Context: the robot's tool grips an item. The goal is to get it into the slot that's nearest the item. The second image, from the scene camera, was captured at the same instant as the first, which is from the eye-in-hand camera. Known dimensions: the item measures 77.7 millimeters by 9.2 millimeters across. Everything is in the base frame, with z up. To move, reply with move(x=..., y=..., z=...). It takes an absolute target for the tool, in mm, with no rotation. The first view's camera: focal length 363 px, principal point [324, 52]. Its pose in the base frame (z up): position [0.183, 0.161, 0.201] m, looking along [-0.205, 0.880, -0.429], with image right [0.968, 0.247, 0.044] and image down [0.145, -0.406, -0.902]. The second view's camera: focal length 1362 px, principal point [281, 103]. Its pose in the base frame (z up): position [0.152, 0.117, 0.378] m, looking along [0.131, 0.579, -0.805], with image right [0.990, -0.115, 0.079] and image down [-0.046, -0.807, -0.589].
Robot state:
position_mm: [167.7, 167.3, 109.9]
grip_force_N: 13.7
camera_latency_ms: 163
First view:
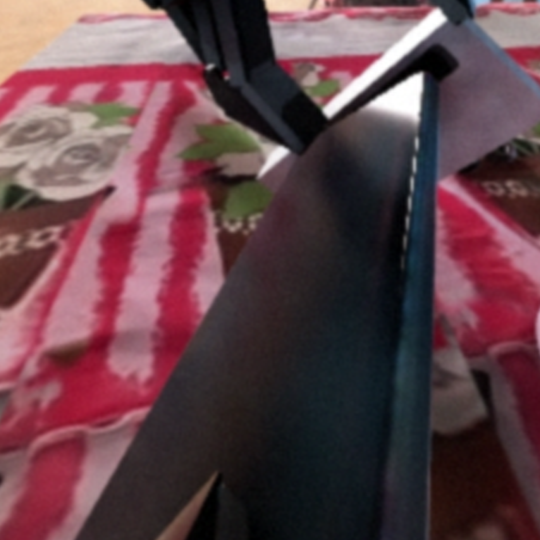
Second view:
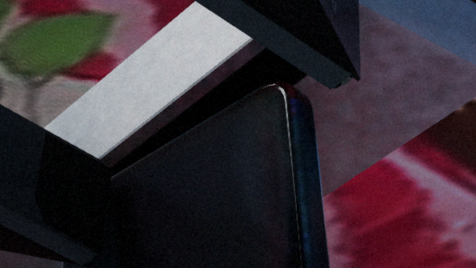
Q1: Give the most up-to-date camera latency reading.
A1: 163 ms
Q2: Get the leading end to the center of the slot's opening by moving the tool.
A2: move(x=172.2, y=172.5, z=108.6)
